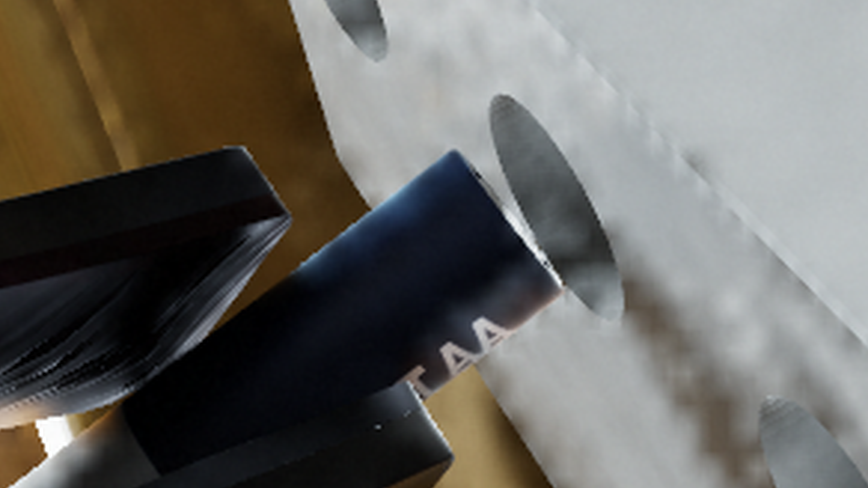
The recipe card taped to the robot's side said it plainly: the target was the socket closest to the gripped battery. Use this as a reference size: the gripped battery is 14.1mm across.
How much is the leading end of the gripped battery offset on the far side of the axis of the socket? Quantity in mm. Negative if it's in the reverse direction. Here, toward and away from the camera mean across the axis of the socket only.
-2.1
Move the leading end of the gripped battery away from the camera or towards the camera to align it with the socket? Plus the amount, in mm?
Away, 2.1 mm
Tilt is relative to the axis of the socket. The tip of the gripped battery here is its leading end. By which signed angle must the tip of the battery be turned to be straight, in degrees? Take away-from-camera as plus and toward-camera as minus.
+16°
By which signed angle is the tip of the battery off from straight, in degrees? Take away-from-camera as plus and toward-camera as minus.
-16°
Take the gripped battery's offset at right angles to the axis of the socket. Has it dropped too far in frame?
No
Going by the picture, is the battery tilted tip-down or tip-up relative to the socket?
tip-up
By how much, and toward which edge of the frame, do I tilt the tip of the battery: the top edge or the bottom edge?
9° toward the bottom edge
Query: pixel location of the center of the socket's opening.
(554, 208)
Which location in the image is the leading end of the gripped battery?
(513, 217)
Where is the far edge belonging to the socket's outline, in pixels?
(526, 223)
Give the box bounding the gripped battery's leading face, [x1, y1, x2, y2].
[457, 144, 569, 289]
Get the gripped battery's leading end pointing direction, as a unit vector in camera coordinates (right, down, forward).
[0.79, -0.61, 0.00]
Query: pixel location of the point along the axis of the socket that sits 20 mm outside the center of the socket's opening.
(330, 328)
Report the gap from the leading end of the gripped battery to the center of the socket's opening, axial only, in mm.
3.8 mm
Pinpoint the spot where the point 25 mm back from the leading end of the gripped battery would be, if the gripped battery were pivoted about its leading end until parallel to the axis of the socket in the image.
(225, 371)
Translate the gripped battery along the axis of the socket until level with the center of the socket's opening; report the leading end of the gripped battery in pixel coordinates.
(555, 194)
